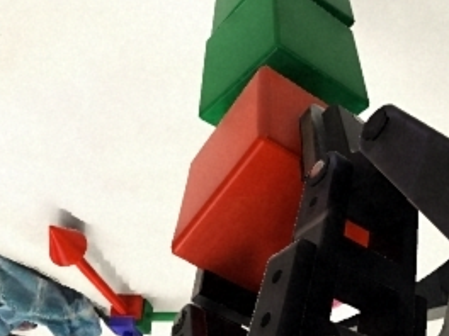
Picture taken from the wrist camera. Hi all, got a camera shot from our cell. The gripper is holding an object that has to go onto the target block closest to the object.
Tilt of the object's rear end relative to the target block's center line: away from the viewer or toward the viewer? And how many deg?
20 degrees toward

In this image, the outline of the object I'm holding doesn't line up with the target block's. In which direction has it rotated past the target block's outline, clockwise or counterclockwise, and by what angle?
Counterclockwise, 6°.

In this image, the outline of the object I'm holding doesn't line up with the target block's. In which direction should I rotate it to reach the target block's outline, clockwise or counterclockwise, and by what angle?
Clockwise, 6°.

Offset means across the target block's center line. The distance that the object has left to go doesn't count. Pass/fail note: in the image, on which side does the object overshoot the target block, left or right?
Left

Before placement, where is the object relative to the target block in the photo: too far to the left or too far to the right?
It's too far to the left.
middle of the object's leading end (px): [280, 150]
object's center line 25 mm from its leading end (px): [282, 189]
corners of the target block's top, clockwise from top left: [195, 118], [277, 43], [372, 107], [289, 167]
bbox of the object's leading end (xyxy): [188, 62, 375, 223]
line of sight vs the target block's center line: 46 degrees
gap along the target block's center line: 18.7 mm
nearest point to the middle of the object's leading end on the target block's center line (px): [286, 150]
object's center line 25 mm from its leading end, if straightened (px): [283, 207]
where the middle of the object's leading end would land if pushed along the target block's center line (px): [279, 113]
